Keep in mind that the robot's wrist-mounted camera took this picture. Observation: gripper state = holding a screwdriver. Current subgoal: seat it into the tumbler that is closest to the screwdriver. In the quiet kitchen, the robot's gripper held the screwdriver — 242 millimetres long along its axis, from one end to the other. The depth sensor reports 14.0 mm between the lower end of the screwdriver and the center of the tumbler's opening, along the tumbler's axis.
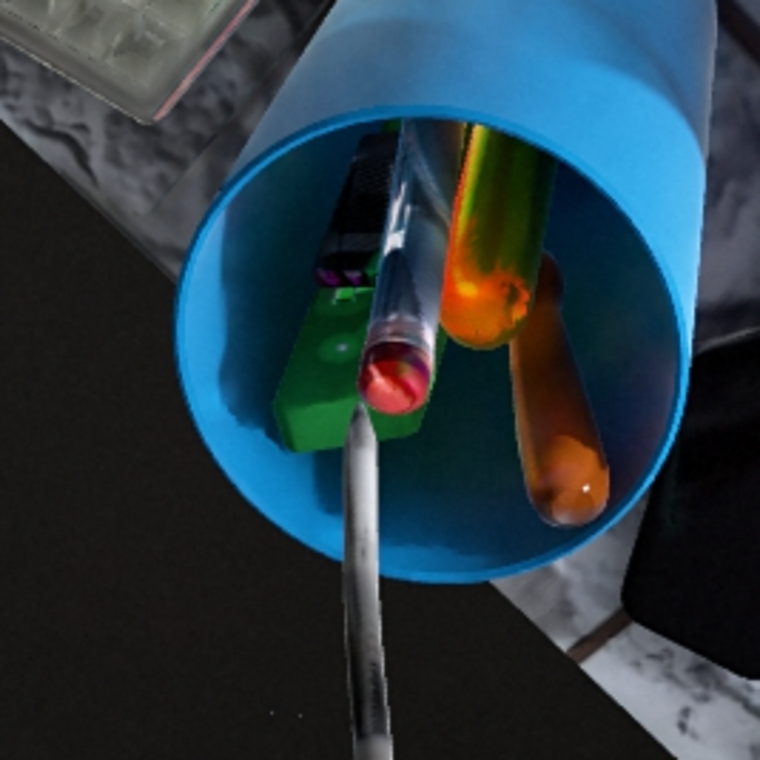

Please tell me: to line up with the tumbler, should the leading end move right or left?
Right
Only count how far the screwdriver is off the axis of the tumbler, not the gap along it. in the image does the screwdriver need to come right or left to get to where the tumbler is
right
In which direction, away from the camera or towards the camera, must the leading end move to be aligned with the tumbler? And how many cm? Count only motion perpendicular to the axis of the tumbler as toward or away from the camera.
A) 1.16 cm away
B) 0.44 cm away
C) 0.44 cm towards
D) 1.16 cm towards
C
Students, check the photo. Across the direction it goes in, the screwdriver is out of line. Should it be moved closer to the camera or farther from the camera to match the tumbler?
Closer
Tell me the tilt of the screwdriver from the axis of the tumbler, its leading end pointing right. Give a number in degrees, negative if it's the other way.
-14
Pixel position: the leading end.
(358, 407)
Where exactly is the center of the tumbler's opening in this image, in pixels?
(426, 361)
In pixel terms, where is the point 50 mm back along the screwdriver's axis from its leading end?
(383, 588)
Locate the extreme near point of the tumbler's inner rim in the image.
(508, 134)
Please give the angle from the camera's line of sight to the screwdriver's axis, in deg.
30°
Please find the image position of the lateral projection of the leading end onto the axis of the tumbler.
(412, 400)
